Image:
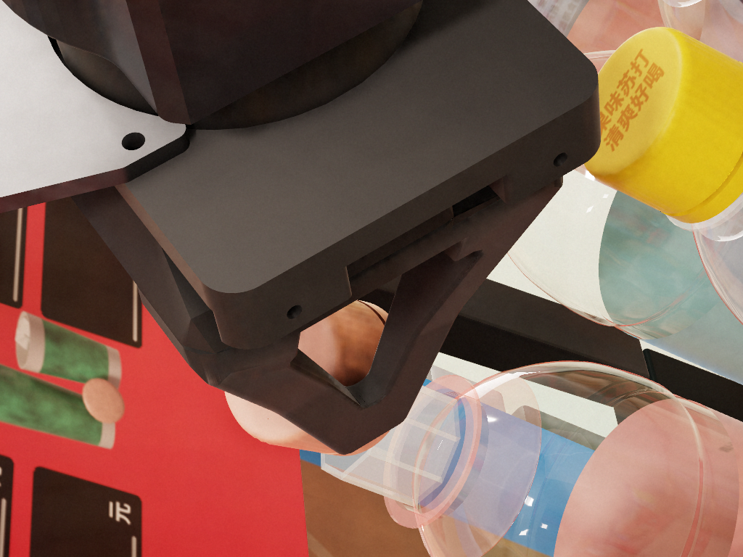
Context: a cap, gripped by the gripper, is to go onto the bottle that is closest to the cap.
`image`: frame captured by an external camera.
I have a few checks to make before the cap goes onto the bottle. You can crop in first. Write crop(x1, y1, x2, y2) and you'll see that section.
crop(190, 250, 470, 530)
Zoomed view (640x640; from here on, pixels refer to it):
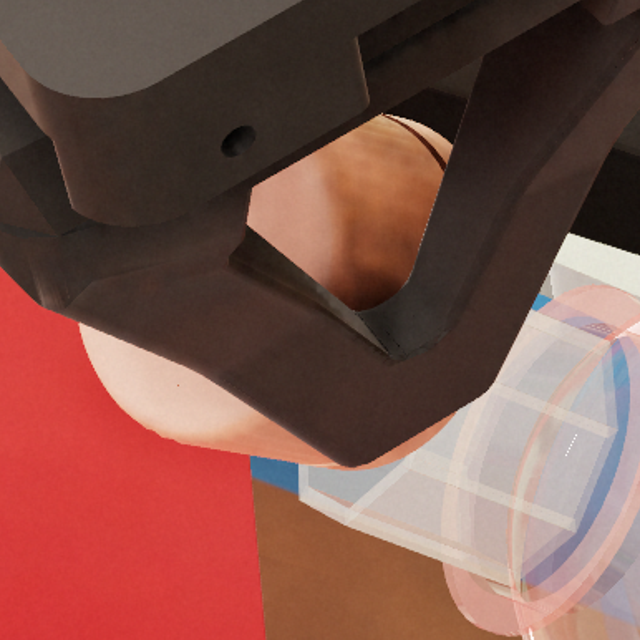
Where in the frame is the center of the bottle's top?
[372, 389]
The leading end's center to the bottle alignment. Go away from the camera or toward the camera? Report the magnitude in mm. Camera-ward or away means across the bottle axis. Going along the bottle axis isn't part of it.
Away, 7 mm
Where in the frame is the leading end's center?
[361, 292]
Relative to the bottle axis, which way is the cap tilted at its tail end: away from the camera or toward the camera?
Toward
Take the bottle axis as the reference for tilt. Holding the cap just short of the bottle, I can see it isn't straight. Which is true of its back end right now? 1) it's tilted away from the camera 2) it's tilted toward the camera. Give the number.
2
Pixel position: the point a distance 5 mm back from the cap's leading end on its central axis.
[322, 284]
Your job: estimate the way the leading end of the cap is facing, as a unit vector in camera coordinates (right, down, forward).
[0.63, 0.16, 0.76]
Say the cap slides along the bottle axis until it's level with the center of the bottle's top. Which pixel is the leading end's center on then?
[440, 323]
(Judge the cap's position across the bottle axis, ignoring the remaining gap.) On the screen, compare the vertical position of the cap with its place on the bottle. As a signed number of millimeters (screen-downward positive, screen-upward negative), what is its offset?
-7 mm
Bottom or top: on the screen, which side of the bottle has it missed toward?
top
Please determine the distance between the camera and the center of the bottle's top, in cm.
41.9 cm
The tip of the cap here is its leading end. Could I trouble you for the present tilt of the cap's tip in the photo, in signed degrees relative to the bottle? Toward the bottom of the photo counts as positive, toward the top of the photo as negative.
-7°
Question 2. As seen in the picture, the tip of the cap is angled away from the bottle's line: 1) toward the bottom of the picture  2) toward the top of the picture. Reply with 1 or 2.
2
